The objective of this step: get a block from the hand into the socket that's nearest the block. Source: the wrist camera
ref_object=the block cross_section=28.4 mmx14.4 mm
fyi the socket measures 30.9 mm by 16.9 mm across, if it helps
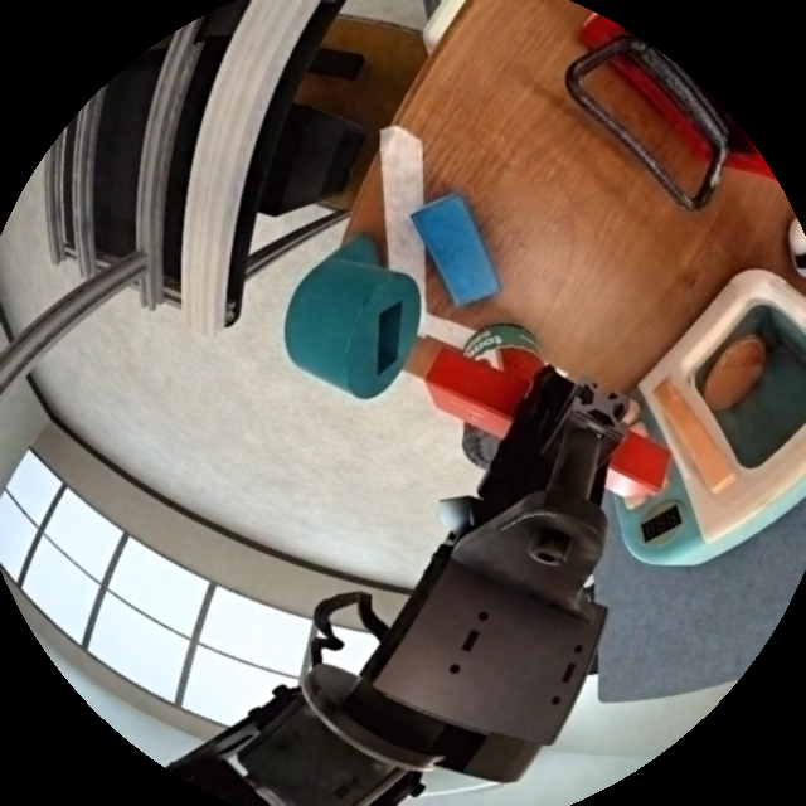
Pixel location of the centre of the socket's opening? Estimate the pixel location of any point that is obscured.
[389, 338]
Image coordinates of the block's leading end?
[438, 379]
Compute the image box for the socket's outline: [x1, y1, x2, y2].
[377, 300, 402, 376]
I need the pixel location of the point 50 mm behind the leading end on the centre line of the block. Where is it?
[561, 435]
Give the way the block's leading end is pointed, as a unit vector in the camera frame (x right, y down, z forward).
[-0.84, -0.40, 0.37]
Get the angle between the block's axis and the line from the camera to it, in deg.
73°
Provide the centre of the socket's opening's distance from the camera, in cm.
13.1 cm
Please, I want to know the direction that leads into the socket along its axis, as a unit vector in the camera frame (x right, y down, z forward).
[-0.85, -0.40, 0.34]
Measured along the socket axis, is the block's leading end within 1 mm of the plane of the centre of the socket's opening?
no
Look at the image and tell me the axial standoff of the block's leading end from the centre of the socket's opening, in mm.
29 mm
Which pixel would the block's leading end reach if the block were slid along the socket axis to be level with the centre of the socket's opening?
[376, 353]
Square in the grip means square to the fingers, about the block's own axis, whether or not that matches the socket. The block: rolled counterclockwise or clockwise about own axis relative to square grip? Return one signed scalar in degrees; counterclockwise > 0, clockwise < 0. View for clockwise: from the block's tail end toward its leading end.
24
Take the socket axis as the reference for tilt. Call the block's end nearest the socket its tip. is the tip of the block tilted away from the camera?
yes
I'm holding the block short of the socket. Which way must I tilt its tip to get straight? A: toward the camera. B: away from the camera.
A
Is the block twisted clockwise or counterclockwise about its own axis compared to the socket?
counterclockwise
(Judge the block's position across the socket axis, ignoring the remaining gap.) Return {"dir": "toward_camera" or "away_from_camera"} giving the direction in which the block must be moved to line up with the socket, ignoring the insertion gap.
{"dir": "away_from_camera"}
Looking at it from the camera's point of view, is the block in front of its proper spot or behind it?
front
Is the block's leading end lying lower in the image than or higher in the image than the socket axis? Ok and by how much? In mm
lower, 8 mm
